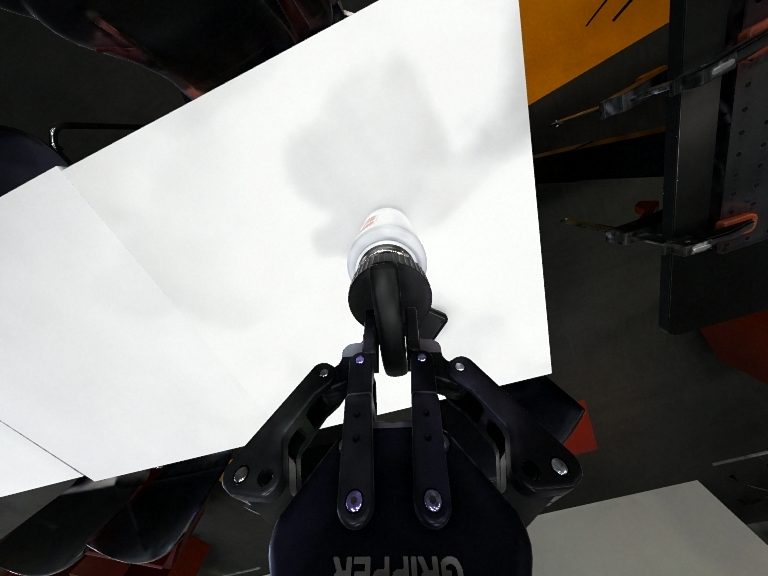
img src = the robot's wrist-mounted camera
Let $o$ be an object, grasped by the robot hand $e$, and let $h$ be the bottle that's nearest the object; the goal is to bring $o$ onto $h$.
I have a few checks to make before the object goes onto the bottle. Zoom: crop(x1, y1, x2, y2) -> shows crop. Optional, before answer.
crop(300, 230, 470, 400)
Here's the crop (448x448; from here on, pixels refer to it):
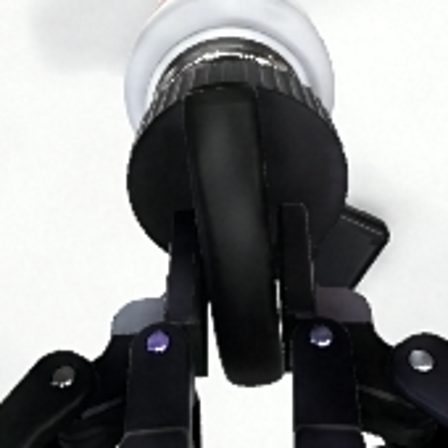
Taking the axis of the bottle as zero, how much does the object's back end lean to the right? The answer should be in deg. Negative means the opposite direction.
0
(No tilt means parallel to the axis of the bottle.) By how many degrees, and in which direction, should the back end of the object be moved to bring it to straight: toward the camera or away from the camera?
4°, toward the camera
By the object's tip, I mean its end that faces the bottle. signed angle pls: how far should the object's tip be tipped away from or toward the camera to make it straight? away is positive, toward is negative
+4°
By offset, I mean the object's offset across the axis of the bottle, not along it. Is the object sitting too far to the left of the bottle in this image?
No
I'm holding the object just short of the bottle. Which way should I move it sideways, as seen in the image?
Left.
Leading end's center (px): [236, 154]
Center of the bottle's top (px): [228, 127]
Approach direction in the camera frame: [0.01, -0.41, 0.91]
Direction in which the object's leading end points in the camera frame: [0.00, -0.48, 0.88]
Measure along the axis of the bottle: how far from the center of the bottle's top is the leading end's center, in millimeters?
Can't tell exactly from this far: about 13 to 36 mm. A closer look would help.
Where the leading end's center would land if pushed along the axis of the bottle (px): [235, 130]
